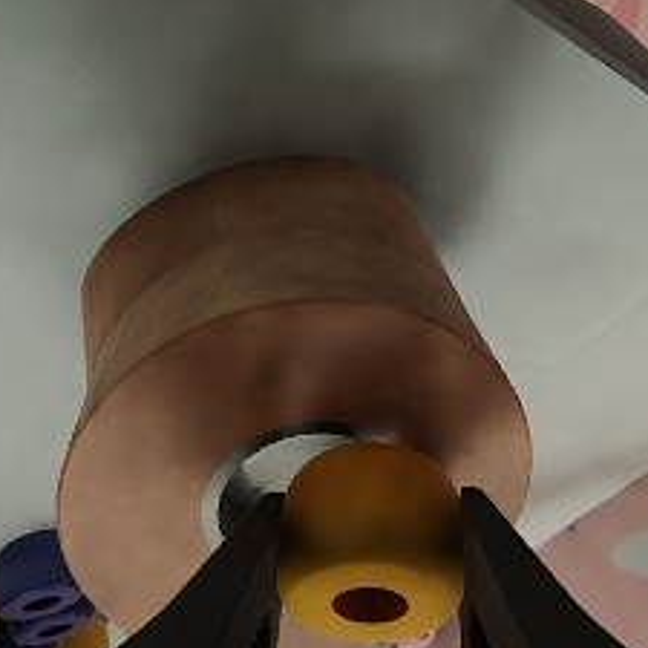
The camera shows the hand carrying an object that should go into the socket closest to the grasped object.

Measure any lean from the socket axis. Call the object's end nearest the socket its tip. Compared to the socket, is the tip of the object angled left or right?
Right.
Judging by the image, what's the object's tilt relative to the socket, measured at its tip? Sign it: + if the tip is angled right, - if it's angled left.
13°
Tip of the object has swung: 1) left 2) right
2
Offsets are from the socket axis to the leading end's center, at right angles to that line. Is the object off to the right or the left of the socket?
It's off to the right.
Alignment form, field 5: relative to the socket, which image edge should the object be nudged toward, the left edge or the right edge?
Left edge
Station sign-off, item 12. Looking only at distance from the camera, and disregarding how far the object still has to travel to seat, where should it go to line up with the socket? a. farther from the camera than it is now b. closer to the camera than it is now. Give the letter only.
a
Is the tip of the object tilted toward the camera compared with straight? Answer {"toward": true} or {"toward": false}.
{"toward": true}
